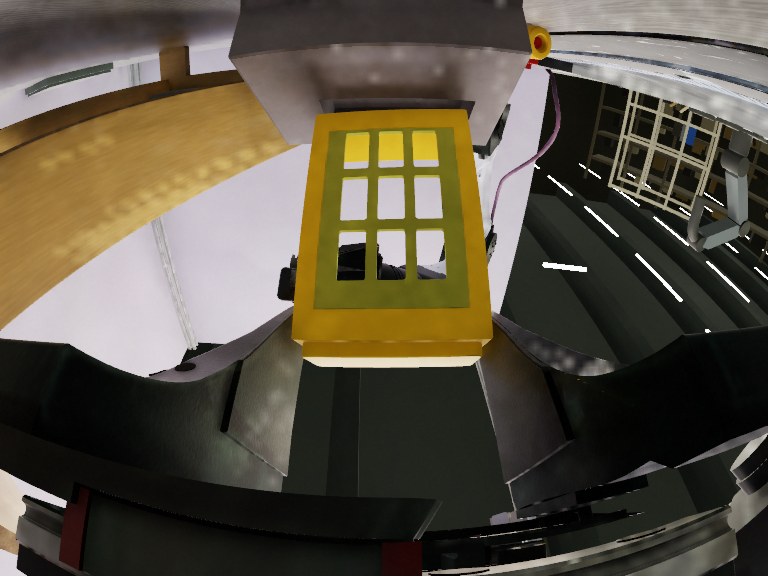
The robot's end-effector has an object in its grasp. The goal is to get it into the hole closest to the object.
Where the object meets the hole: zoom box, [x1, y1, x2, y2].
[220, 0, 620, 400]
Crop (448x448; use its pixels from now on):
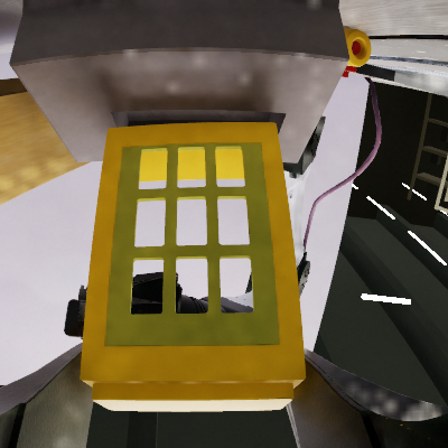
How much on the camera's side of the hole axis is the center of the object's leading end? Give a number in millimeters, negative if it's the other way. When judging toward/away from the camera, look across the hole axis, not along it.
4.0
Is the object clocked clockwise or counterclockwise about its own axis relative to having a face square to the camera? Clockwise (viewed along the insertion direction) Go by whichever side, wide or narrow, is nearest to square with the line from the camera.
Counterclockwise
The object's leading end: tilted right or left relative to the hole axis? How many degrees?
Left, 1 deg
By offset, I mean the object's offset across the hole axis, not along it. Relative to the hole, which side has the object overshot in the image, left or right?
Left
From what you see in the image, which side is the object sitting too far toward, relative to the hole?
The left
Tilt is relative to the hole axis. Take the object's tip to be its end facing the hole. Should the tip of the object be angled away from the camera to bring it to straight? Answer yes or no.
no
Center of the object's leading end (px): x=192, y=151
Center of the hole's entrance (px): x=198, y=133
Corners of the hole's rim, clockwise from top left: x=109, y=112, x=286, y=113, x=271, y=155, x=126, y=153
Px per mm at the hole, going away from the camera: 1.1
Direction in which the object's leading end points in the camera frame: [0.01, -0.95, 0.31]
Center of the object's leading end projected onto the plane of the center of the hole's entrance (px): x=193, y=128
